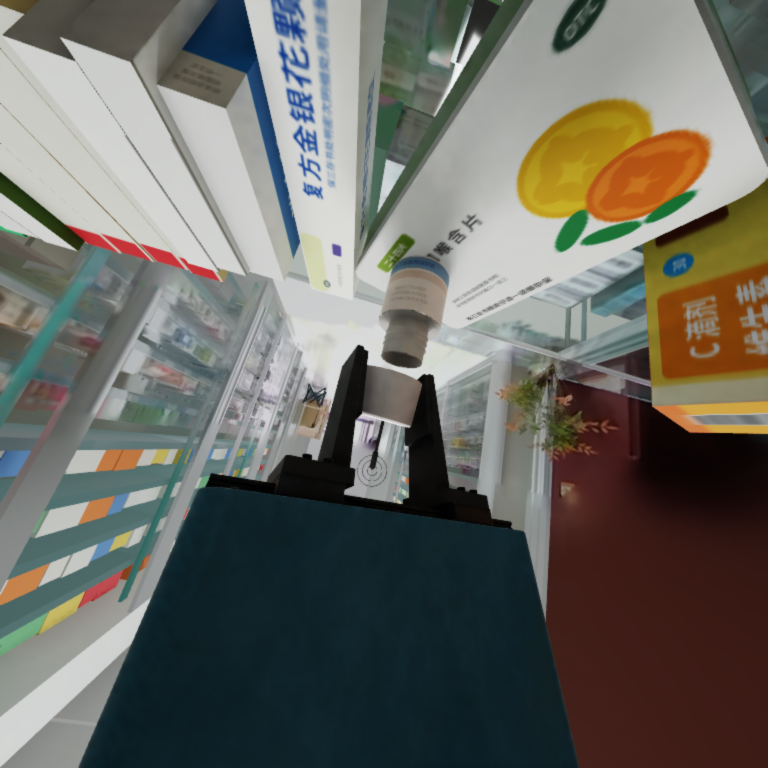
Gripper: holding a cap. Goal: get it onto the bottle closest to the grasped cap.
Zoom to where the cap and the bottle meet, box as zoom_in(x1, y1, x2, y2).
zoom_in(340, 340, 450, 450)
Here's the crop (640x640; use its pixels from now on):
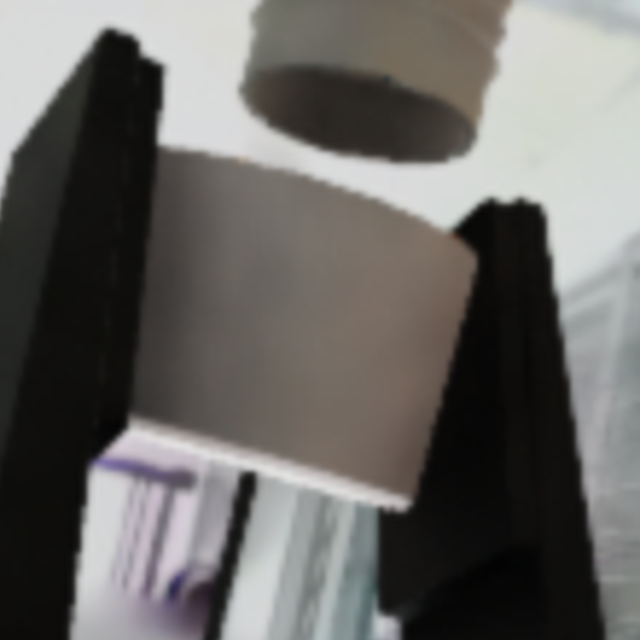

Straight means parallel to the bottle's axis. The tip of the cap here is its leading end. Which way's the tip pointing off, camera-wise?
Toward the camera.

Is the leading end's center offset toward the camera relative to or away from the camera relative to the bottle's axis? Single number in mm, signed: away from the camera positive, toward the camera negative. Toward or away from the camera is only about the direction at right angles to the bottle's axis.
-0.3

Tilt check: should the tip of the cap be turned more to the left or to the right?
left

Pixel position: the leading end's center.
(290, 211)

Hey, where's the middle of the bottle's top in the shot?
(356, 118)

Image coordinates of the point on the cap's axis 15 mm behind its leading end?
(250, 348)

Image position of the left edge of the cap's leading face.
(106, 159)

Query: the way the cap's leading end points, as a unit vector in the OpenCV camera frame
[0.28, -0.95, 0.15]

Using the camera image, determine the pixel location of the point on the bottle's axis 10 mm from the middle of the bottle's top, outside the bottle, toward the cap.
(337, 204)

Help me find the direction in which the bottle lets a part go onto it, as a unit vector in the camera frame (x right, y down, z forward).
[0.22, -0.94, 0.27]

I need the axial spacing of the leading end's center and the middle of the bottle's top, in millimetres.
12.0

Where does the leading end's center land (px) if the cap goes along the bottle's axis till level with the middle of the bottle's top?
(314, 107)
